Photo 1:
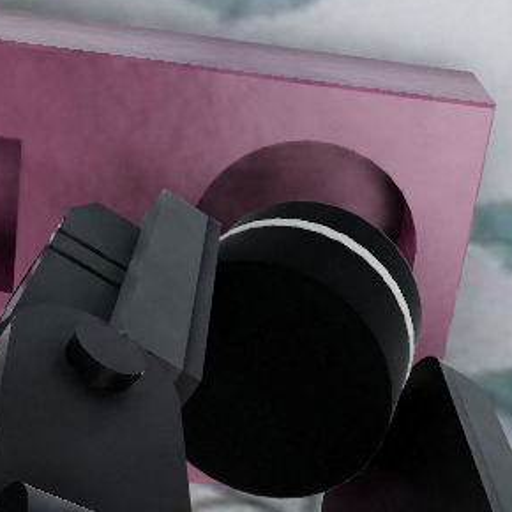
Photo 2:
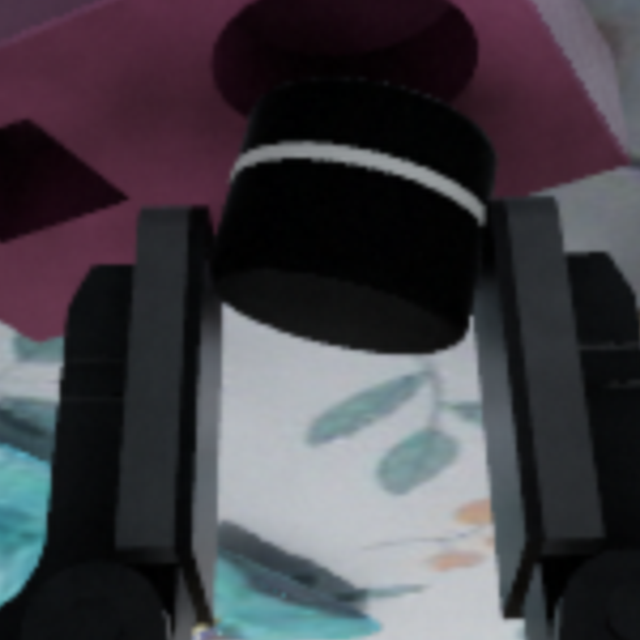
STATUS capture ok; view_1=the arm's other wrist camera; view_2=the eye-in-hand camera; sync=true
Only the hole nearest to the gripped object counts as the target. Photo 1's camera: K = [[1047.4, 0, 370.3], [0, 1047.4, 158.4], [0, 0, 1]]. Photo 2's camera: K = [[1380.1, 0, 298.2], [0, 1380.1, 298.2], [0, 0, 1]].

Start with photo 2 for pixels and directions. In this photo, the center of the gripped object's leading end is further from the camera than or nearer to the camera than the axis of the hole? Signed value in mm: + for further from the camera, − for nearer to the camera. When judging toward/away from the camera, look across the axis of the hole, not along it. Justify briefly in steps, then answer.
Photo 2: leading end at (376, 130), hole at (344, 64)
Photo 1: leading end at (315, 299), hole at (302, 248)
Let g be the gap along the axis, d the offset away from photo 2's camera, and s the offset to the right in photo 2
s ≈ 2.9 mm
In photo 2 it looks 7.2 mm out along the axis: 0.79 g + 0.61 d - 0.01 s = 7.2
In photo 1 it looks 1.0 mm across the axis (right is positive): -0.59 d + 0.81 s = 1.0
Solving: g = 7.4 mm, d = 2.3 mm
Final answer: 2.3
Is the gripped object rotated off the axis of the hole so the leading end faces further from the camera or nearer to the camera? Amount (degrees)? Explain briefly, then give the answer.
If it were straight, the gripped object would be seen about 55° from end-on
It's seen about 66° from end-on
Its back end leans 66 - 55 = 11° further from the camera, so its leading end points nearer to the camera
Final answer: nearer, 11 deg
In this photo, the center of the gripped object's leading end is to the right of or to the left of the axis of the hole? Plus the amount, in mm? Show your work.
Leading end at (376, 130), hole at (344, 64)
Gap along the axis ≈ 7.4 mm
Pushed straight in, it lands at (371, 74)
Its miss has a component of 26.4 px to the right
Scale that way ≈ 9.2 px/mm
Offset = 26.4 / 9.2 = 2.9 mm
Final answer: right, 2.9 mm
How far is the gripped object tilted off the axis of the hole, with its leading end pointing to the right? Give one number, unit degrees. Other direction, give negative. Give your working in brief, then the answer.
Leading end at (376, 130)
20 mm back along its center line: (335, 305)
If it were straight, that would be at (388, 295)
The difference has a component of 53.9 px to the left
At about 9.85 px/mm, that's 53.9 / 9.85 = 5.5 mm
Its back end leans asin(5.5 / 20) = 16° that way, so its leading end points to the right
Final answer: 16
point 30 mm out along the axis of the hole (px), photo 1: (312, 372)
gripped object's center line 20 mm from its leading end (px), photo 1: (261, 384)
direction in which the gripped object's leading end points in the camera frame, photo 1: [0.23, -0.32, 0.92]
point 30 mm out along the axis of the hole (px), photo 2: (360, 309)
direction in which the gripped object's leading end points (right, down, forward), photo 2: [0.22, -0.93, 0.28]
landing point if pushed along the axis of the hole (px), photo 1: (313, 272)
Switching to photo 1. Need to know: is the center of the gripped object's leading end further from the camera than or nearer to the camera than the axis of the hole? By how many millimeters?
further, 3.4 mm
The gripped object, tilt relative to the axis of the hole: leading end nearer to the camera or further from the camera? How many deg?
further, 1 deg
